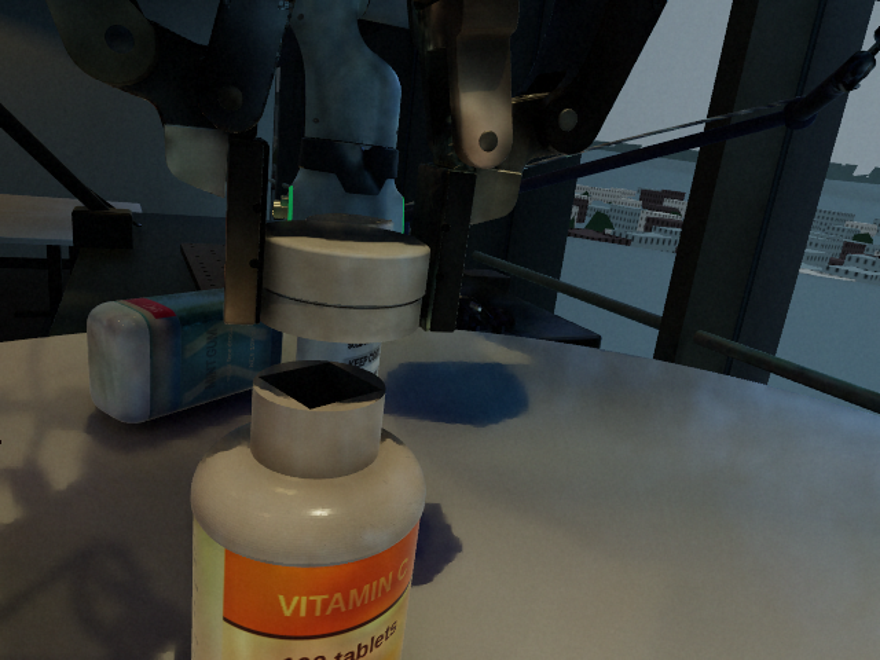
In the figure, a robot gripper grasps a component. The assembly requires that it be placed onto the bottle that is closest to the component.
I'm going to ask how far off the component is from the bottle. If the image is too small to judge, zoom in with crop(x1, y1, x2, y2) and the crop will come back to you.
crop(170, 190, 490, 510)
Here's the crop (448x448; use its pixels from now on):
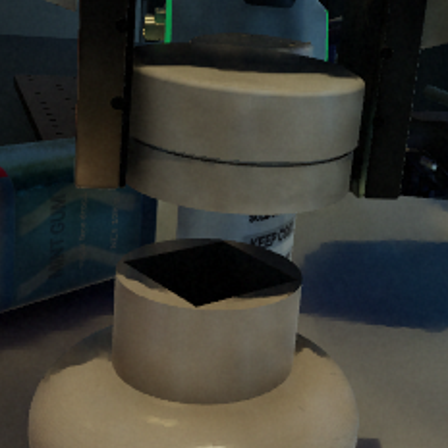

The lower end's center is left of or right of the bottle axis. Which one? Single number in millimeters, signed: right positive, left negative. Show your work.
Lower end at [236, 175], bottle at [211, 270]
Gap along the axis ≈ 16.2 mm
Pushed straight on, it lands at [228, 263]
Its miss has a component of 17.2 px right
Scale that way ≈ 5.9 px/mm
Offset = 17.2 / 5.9 = 2.9 mm
So: 2.9

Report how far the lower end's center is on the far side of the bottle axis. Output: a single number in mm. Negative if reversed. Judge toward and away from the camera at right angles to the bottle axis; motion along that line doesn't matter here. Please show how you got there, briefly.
Lower end at [236, 175], bottle at [211, 270]
Gap along the axis ≈ 16.2 mm
Pushed straight on, it lands at [228, 263]
Its miss has a component of 7.9 px away from the camera
Scale that way ≈ 2.22 px/mm
Offset = 7.9 / 2.22 = 3.6 mm
So: 3.6

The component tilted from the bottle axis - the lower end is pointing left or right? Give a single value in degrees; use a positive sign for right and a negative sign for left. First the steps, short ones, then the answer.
Lower end at [236, 175]
10 mm back along its center line: [241, 118]
If it were straight, that would be at [241, 117]
The difference has a component of 0.1 px right
At about 6.13 px/mm, that's 0.1 / 6.13 = 0.0 mm
Its top leans asin(0.0 / 10) = 0° that way
So: 0
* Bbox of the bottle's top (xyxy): [115, 238, 302, 310]
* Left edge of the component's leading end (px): [119, 165]
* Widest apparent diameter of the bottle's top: 188 px
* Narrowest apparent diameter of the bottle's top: 72 px
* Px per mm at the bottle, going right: 6.0
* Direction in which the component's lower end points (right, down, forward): [-0.13, 0.94, 0.30]
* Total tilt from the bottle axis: 1 degree
